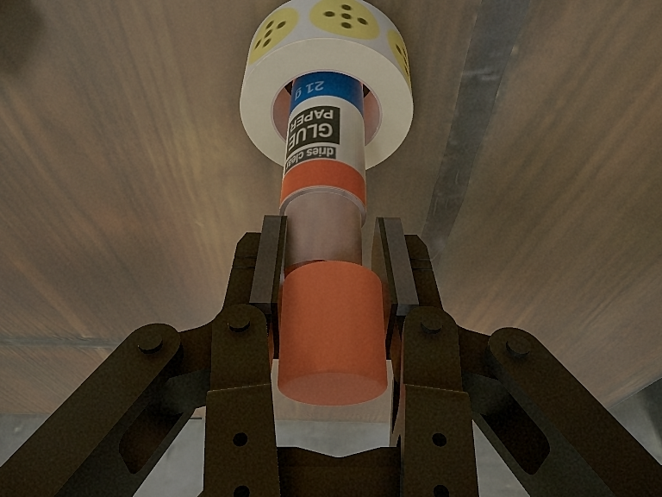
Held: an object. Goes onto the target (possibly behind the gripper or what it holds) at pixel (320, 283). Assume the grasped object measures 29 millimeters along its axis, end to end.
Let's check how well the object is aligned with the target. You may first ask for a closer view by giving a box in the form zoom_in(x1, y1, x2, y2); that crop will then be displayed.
zoom_in(220, 200, 470, 450)
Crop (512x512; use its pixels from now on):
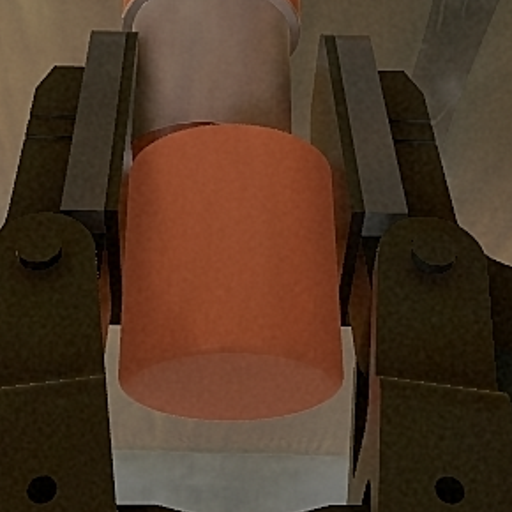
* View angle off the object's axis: 60°
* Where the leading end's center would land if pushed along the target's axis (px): (230, 159)
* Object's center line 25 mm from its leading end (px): (230, 359)
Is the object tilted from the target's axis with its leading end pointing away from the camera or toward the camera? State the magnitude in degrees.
0°
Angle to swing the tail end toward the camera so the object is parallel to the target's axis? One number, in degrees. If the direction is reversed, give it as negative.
0
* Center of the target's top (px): (206, 169)
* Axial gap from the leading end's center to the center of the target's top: 3.1 mm
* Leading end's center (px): (230, 178)
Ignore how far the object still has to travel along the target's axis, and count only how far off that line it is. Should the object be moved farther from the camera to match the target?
Yes
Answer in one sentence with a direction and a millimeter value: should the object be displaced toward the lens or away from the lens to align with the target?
It should be displaced 3.0 mm away from the lens.
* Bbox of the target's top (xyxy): [119, 122, 292, 211]
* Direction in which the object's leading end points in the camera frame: [0.00, -0.82, 0.57]
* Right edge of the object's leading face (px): (330, 179)
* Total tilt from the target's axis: 1°
